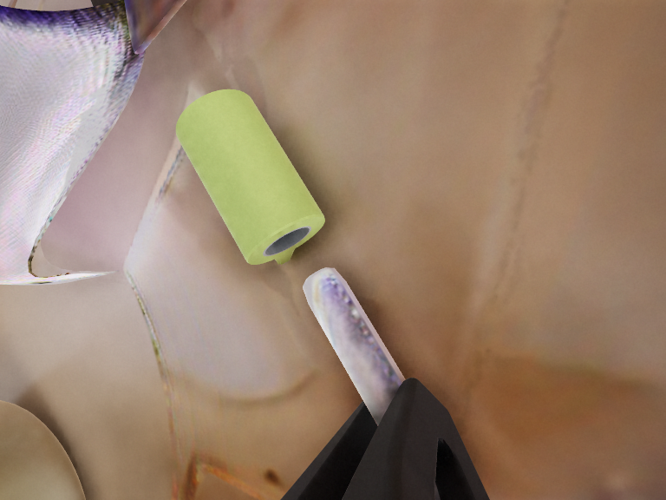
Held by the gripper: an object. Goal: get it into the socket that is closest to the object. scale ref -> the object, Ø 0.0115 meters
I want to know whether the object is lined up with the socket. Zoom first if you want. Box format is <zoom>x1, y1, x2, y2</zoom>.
<zoom>200, 190, 470, 460</zoom>
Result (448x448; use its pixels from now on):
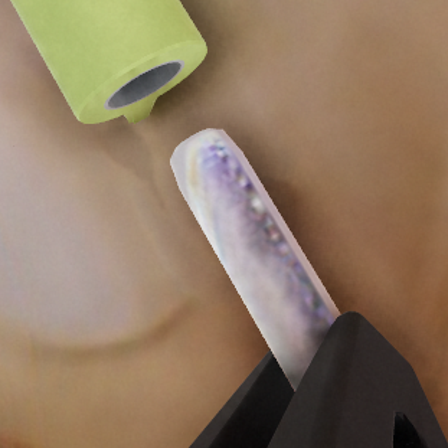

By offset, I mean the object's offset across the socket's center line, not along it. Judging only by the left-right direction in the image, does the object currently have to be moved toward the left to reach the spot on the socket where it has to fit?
Yes

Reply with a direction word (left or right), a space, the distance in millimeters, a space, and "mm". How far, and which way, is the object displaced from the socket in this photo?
right 2.2 mm

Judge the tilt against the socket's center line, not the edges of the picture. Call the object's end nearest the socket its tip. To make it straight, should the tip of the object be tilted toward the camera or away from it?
The tip should be tilted 4° toward the camera.

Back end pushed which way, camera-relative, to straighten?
Away from the camera.

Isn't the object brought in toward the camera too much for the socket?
No

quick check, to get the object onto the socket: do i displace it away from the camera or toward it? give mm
toward the camera, 2.8 mm
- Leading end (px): (193, 139)
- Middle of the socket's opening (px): (145, 85)
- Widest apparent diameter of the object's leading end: 62 px
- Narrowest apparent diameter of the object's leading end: 13 px
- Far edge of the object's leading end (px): (196, 145)
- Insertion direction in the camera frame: [-0.51, -0.84, 0.17]
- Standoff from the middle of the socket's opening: 11.1 mm
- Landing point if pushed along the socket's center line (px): (159, 82)
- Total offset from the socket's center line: 3.6 mm
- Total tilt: 4°
